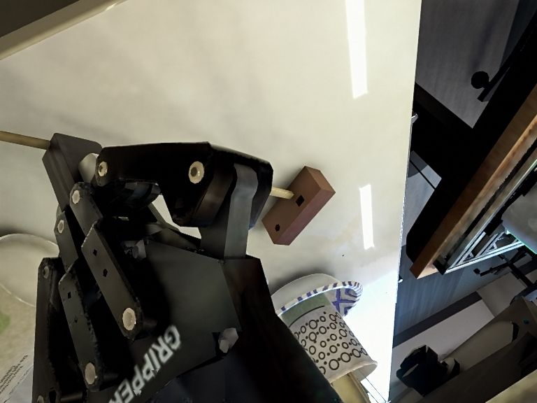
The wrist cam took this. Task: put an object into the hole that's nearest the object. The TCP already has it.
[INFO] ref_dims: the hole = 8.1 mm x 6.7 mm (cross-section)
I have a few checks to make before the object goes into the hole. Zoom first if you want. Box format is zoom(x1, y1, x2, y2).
zoom(240, 130, 340, 230)
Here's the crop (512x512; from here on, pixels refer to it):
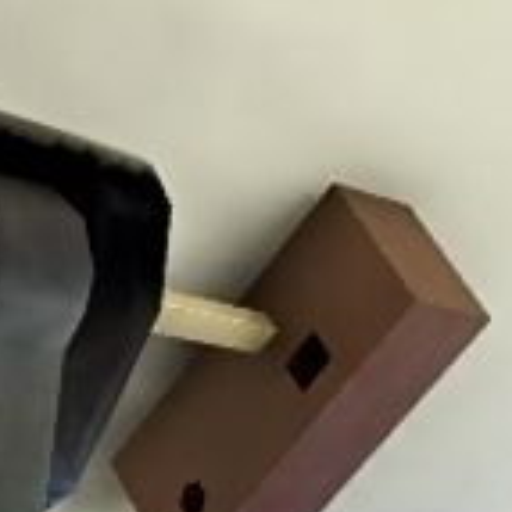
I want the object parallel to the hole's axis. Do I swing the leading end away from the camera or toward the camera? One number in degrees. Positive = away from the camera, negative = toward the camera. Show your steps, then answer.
If it were straight, the object would be seen about 46° from end-on
It's seen about 34° from end-on
Its tail end leans 46 - 34 = 12° toward the camera, so its leading end points away from the camera
So: -12
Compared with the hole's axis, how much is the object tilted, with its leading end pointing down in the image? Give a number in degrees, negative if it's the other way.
0
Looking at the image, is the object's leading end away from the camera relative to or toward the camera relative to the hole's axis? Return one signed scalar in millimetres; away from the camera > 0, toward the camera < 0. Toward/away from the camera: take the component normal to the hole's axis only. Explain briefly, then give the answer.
Leading end at [259, 332], hole at [308, 361]
Gap along the axis ≈ 1.8 mm
Pushed straight in, it lands at [267, 334]
Its miss has a component of 45.9 px away from the camera
Scale that way ≈ 4.4 px/mm
Offset = 45.9 / 4.4 = 10.4 mm
So: 10.4
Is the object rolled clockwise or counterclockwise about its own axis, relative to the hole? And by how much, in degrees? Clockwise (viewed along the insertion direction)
Hard to tell from this view: probably between 5° clockwise and 28° counterclockwise. A closer look or another angle would help.
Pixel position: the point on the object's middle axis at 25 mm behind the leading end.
[169, 314]
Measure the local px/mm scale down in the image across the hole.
6.3
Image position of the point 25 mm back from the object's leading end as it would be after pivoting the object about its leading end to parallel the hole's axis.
[145, 307]
